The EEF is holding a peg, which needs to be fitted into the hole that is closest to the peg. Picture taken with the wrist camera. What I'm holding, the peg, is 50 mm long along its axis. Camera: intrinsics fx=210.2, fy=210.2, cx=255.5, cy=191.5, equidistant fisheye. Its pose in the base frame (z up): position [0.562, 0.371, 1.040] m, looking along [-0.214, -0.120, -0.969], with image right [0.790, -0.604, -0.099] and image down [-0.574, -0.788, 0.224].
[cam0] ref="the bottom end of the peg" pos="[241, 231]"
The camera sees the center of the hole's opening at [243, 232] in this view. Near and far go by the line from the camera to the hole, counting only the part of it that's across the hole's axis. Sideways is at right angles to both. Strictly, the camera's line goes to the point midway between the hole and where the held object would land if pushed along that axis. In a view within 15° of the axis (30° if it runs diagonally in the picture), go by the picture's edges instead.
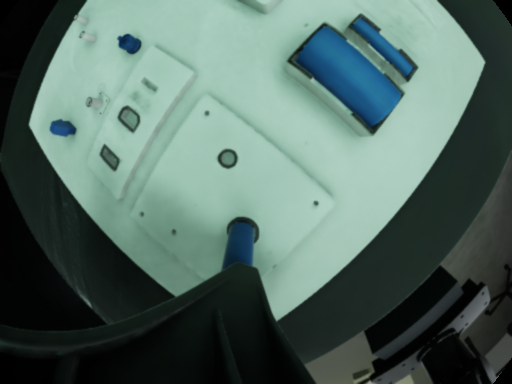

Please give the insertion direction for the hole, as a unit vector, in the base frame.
[0.00, 0.00, -1.00]
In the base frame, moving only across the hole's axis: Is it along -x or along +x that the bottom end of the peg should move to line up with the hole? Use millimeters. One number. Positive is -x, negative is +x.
3
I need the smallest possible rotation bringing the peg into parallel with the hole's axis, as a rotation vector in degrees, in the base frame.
[-14, 5, 0]
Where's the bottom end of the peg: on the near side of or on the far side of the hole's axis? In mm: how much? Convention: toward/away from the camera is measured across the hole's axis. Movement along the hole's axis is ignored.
4 mm to the near side
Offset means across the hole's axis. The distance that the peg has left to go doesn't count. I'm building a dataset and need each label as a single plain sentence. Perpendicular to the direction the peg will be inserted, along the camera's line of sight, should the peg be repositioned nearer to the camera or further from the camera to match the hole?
It should be repositioned further from the camera.
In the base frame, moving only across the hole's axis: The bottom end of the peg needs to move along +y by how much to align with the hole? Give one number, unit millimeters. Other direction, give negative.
-3
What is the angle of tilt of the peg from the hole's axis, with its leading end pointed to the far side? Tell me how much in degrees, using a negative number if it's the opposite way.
-12
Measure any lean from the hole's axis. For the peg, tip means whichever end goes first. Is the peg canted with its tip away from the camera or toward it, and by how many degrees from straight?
Tip toward the camera, 12°
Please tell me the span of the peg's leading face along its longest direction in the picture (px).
25
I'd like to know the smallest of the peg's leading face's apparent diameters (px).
20
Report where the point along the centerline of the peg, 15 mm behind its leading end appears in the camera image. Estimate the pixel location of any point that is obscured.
[239, 247]
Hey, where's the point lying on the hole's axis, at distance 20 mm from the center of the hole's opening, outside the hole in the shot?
[237, 245]
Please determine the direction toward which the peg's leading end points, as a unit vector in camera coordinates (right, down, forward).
[0.02, -0.46, 0.89]
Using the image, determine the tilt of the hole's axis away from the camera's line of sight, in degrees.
26
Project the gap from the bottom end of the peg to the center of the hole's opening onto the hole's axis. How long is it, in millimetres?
8 mm
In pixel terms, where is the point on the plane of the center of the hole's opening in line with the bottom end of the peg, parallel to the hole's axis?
[243, 226]
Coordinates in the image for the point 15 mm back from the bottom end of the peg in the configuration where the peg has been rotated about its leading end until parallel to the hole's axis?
[237, 241]
